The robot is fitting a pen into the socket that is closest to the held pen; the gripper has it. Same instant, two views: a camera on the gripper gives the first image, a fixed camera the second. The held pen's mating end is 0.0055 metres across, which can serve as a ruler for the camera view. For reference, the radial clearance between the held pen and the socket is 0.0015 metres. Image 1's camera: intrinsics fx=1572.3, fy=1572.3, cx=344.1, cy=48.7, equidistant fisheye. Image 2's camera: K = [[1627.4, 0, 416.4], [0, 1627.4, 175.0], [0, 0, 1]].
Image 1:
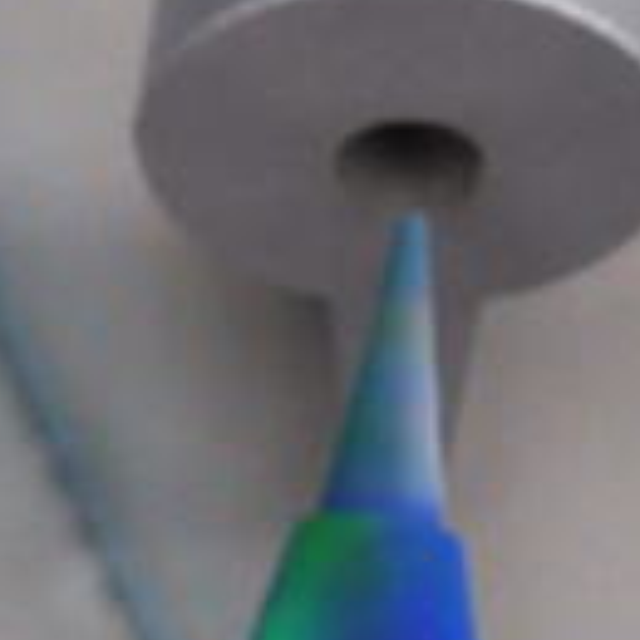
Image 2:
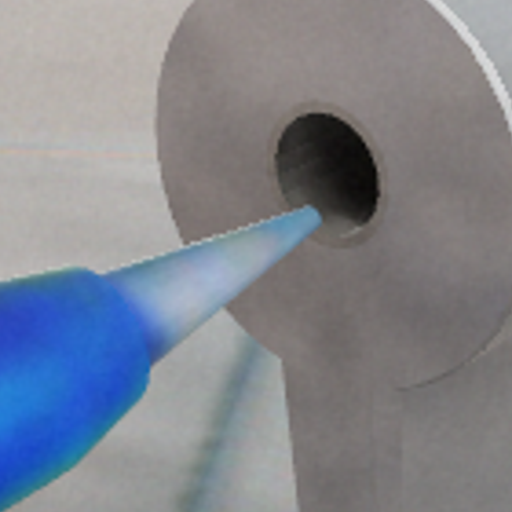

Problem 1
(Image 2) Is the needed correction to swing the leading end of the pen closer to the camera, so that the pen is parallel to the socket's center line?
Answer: No
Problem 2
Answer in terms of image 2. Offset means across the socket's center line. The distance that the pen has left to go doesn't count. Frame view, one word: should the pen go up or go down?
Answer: up
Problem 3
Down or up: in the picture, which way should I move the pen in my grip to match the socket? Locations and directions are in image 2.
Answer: up
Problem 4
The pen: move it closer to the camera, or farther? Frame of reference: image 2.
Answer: Closer
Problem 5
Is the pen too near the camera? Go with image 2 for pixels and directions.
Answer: No
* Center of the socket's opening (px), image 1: (409, 167)
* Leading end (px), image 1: (412, 220)
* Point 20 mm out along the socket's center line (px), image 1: (403, 501)
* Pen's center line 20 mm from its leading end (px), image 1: (374, 567)
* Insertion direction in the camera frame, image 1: [0.04, -0.76, 0.64]
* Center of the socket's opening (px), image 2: (326, 175)
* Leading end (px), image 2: (311, 217)
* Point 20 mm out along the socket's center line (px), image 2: (109, 272)
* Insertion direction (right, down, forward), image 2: [0.56, -0.27, 0.78]
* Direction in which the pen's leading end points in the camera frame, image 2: [0.62, -0.35, 0.71]
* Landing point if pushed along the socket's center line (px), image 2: (330, 208)
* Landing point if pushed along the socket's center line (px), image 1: (412, 191)
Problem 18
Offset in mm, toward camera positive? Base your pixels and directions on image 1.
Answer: -2.3 mm
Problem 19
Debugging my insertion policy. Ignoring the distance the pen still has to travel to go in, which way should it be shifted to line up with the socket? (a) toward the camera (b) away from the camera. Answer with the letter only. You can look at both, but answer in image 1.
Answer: a
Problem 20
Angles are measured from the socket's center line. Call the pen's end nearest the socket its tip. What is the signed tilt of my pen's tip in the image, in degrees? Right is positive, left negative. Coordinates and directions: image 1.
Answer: 5°
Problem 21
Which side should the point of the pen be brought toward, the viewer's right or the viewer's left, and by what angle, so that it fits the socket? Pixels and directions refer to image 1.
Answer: The viewer's left, 5°
